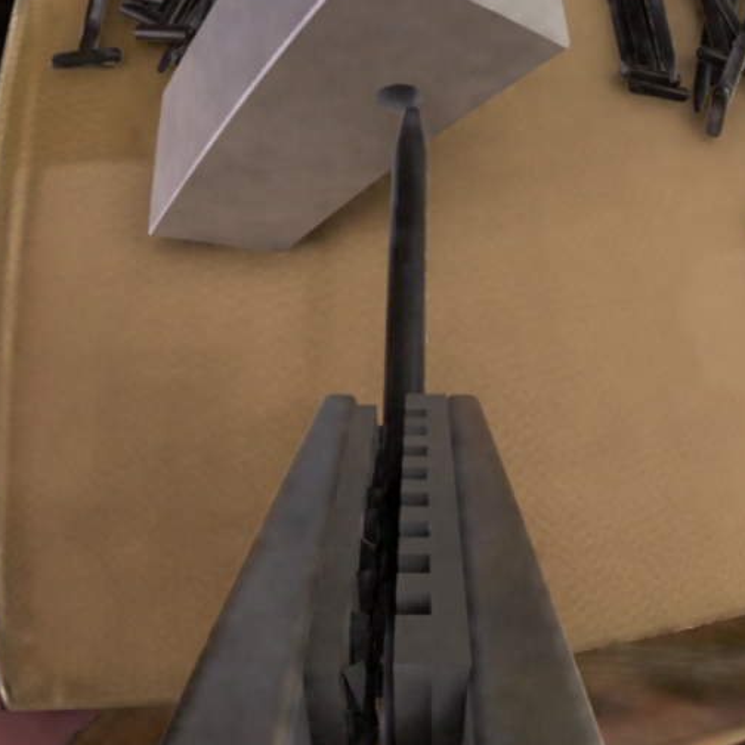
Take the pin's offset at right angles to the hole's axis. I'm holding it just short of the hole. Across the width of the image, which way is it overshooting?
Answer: To the right.
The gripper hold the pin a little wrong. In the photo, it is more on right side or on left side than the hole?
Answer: Right side
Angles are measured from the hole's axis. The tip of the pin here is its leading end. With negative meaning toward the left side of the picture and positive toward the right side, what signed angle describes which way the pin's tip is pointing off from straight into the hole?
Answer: +3°
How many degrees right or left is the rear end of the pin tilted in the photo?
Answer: 3° left.
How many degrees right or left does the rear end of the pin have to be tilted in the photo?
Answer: 3° right.
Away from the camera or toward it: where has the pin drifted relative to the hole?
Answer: Toward it
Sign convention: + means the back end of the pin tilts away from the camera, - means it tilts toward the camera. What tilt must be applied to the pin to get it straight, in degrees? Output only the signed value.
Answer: +7
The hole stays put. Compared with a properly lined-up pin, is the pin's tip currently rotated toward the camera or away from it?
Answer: The tip is rotated 7° away from the camera.
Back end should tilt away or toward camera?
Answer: away
